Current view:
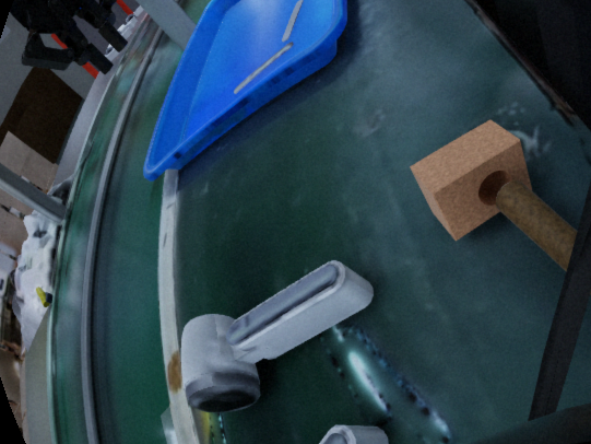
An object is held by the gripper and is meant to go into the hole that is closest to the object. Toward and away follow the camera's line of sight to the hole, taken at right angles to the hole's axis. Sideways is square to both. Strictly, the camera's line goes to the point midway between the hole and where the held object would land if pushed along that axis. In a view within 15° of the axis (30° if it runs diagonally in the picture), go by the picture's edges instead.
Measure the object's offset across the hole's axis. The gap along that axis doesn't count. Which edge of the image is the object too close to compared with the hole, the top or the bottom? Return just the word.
top
